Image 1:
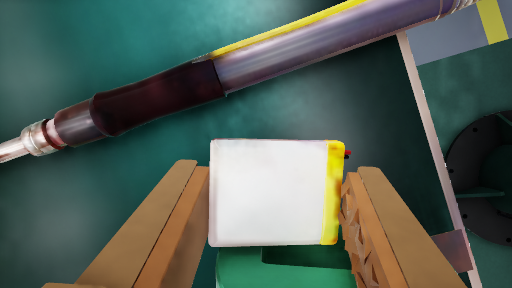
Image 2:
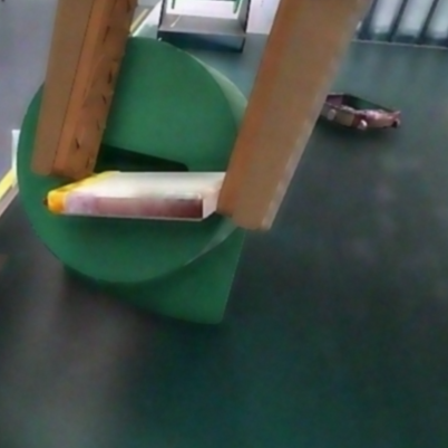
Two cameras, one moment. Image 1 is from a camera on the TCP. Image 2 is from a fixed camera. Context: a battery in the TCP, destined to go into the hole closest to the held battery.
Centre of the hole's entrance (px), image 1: (332, 257)
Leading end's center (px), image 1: (273, 244)
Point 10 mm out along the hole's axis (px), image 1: (336, 214)
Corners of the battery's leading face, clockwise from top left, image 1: (208, 242), (331, 239), (339, 245), (208, 249)
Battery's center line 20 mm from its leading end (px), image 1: (276, 149)
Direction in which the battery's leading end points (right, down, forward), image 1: [-0.03, 1.00, 0.06]
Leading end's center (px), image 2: (168, 180)
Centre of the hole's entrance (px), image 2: (114, 166)
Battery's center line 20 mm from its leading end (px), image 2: (124, 211)
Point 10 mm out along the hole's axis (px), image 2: (93, 167)
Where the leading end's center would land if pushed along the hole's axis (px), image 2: (172, 180)
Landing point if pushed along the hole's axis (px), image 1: (273, 253)
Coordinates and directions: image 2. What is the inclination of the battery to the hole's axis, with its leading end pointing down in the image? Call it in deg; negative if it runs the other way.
-11.8
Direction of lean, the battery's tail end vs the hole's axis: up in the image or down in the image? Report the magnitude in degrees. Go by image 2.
Down, 11.8 degrees
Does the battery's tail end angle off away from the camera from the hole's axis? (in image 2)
Yes
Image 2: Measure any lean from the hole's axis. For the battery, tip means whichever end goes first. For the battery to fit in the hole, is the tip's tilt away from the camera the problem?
No
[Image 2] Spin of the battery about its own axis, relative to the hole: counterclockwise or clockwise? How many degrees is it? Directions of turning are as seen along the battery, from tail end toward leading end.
Counterclockwise, 13.4 degrees
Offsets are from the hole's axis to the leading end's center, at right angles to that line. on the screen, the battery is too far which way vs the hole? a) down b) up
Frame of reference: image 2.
a
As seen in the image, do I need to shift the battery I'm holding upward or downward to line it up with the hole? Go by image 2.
upward
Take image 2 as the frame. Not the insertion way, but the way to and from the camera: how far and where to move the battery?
11.9 mm farther from the camera
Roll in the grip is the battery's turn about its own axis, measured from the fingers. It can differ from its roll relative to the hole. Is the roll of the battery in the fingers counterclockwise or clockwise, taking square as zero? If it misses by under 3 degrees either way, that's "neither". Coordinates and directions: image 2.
Counterclockwise
